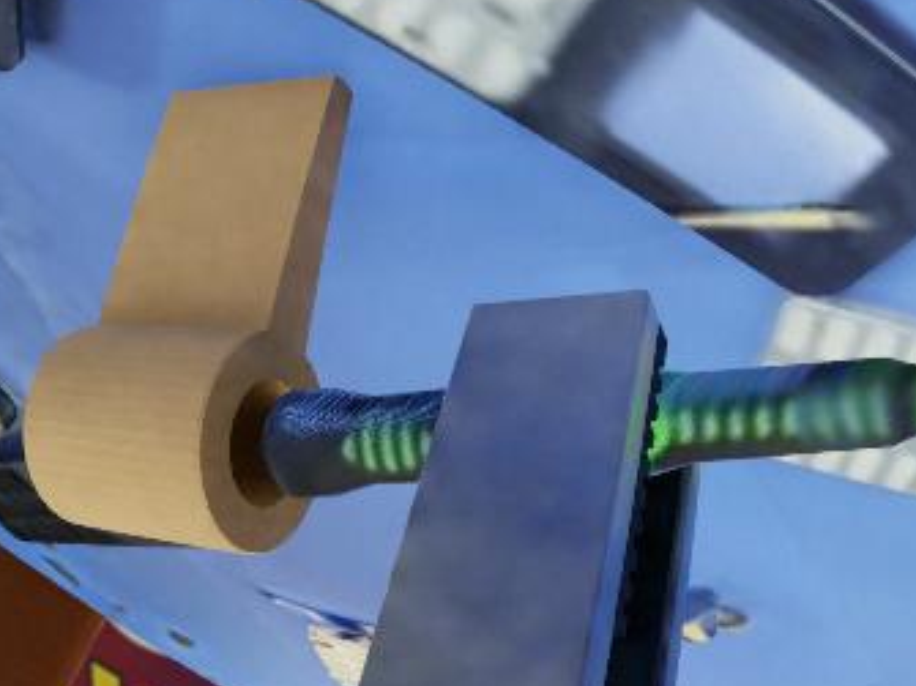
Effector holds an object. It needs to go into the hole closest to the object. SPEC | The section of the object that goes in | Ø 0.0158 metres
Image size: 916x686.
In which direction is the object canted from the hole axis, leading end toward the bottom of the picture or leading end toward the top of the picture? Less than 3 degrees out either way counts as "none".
down

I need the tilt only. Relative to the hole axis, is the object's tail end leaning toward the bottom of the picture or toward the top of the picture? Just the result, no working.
up
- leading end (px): [281, 445]
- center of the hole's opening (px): [267, 443]
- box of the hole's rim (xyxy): [229, 378, 302, 507]
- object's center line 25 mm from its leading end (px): [433, 435]
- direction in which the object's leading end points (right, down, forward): [-0.93, 0.09, 0.36]
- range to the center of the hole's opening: 15.8 cm
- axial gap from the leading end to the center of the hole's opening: 2 mm
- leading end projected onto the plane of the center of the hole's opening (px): [269, 444]
